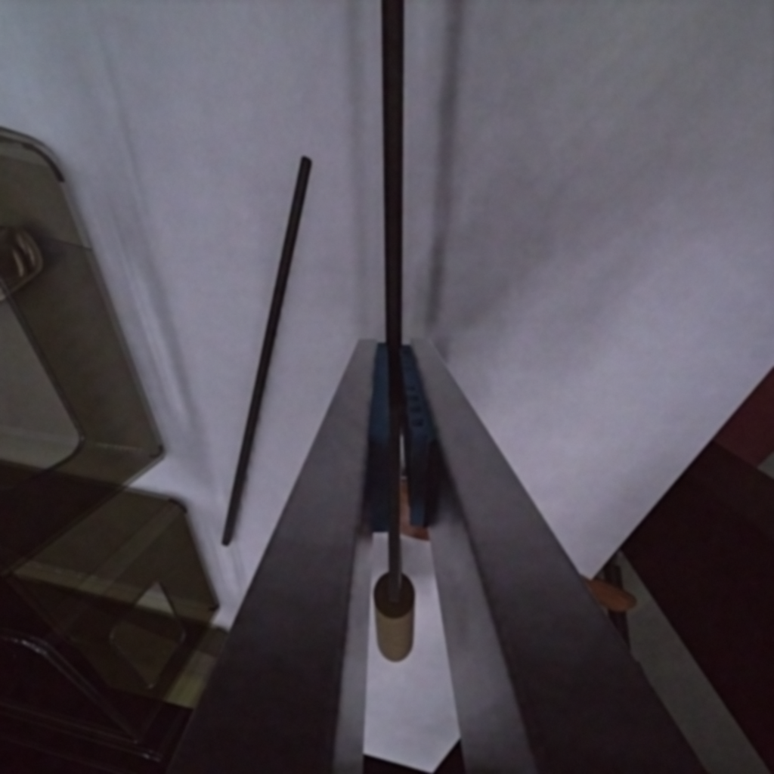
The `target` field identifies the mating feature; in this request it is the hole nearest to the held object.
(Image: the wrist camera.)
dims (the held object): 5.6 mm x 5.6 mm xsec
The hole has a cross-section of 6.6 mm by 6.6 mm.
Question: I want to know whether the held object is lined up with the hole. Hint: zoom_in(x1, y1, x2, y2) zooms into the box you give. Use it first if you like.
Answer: zoom_in(340, 560, 440, 660)
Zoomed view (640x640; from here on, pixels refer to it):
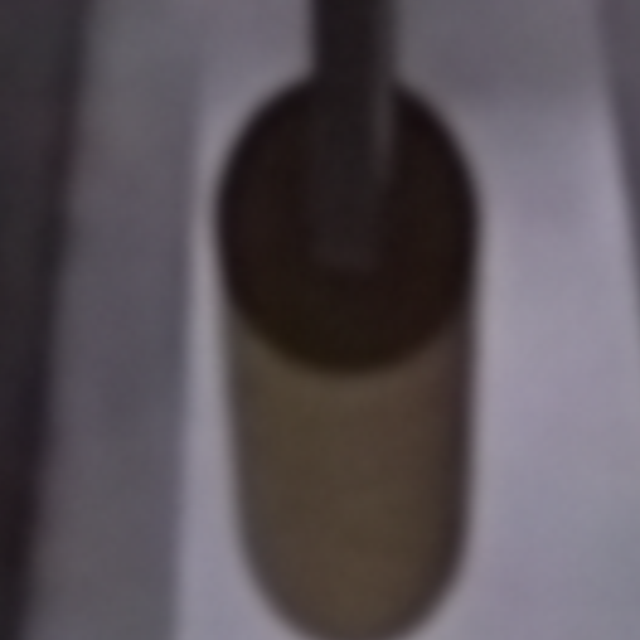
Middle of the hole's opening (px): [346, 210]
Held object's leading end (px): [349, 227]
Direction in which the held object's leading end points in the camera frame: [0.01, 0.90, 0.44]
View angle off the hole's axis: 26°
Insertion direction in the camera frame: [0.02, 0.90, 0.43]
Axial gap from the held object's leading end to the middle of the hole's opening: 2 mm
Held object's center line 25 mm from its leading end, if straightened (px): [345, 41]
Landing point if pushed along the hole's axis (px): [349, 239]
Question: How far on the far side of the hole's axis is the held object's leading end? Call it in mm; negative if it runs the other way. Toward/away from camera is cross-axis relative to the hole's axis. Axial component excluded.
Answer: -2
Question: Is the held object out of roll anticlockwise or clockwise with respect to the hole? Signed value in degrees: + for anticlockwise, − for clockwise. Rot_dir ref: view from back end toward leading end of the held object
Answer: -2
